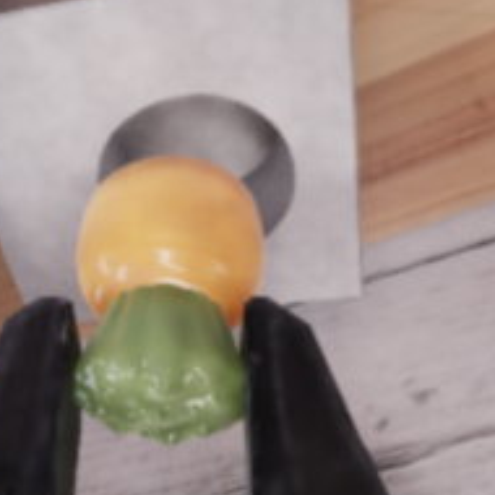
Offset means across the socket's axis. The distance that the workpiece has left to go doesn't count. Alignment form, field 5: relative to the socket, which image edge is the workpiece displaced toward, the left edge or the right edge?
Left edge
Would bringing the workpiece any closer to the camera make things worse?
No
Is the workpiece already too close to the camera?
No
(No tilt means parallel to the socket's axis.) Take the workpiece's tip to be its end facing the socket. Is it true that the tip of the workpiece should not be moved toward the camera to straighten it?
Yes
